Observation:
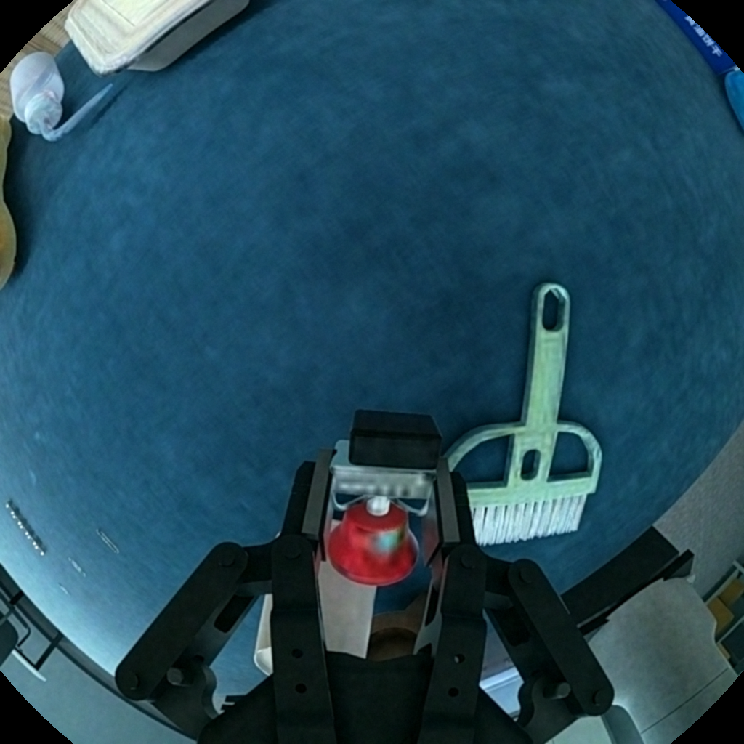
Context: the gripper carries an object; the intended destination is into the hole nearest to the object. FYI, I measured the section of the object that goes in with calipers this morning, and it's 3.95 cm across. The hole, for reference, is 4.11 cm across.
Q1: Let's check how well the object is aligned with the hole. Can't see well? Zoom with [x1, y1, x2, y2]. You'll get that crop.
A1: [170, 310, 600, 740]
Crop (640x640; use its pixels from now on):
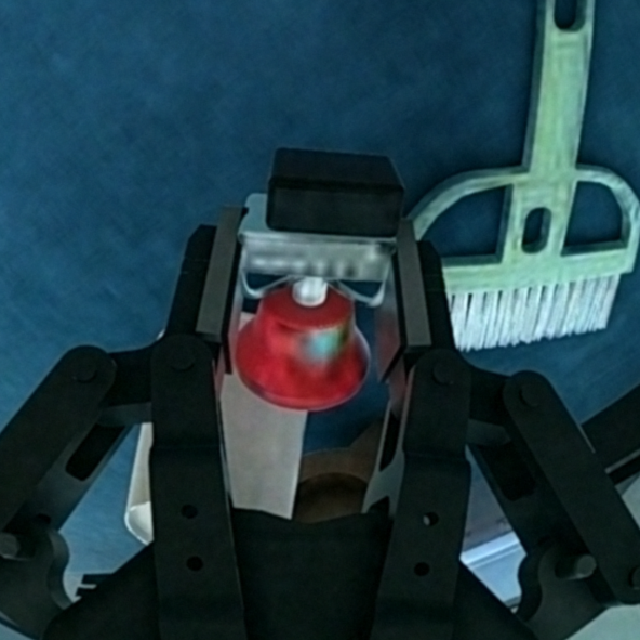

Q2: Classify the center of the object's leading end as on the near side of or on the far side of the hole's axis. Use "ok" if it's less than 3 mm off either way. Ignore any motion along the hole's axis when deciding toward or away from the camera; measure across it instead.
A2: ok

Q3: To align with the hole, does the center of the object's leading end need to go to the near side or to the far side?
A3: far side

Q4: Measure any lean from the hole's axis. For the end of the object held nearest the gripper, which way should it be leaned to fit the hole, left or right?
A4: left

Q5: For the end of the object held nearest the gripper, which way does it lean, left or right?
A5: right

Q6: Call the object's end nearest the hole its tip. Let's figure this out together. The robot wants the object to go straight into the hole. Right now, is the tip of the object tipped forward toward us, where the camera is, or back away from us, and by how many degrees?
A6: Back away from us, 5 degrees.

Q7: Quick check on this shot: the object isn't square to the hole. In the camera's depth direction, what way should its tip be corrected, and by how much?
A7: Toward the camera, 5°
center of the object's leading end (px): (300, 364)
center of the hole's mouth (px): (328, 510)
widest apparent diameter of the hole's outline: 100 px
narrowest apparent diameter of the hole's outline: 77 px
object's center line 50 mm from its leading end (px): (317, 219)
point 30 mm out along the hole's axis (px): (314, 476)
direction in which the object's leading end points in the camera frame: [-0.09, 0.97, 0.23]
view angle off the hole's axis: 30°
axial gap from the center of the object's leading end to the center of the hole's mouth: 94.0 mm
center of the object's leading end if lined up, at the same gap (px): (273, 366)
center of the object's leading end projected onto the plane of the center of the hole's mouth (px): (348, 508)
